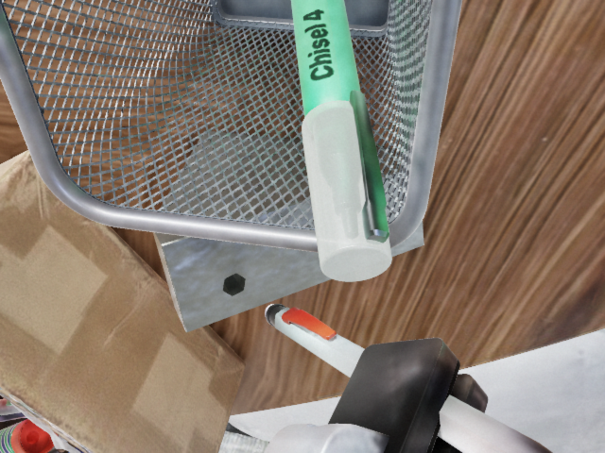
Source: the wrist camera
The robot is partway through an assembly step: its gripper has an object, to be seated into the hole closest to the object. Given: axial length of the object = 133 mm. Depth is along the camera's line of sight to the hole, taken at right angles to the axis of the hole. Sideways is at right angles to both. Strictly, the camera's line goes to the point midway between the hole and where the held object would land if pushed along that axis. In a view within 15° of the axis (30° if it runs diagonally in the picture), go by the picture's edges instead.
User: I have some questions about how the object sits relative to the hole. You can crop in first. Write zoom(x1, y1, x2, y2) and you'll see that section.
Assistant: zoom(170, 260, 320, 410)
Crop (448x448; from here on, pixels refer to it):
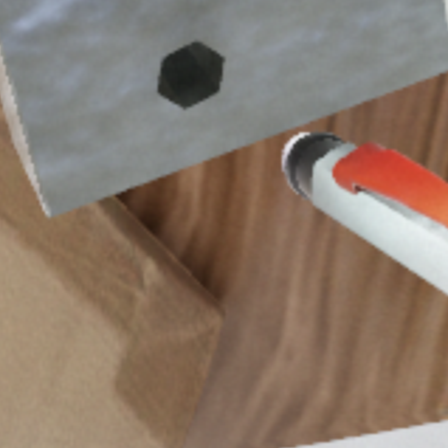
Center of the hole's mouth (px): (191, 75)
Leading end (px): (306, 158)
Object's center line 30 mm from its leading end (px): (413, 223)
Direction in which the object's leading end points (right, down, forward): [-0.40, -0.07, 0.91]
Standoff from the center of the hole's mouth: 26.2 mm
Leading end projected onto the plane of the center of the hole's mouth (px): (232, 61)
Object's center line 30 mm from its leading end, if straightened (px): (415, 301)
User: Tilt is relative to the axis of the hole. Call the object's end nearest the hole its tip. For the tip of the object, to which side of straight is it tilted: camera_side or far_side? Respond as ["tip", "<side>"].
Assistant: ["tip", "far_side"]
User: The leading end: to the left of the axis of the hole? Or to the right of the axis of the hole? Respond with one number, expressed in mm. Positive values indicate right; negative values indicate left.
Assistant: 5.2
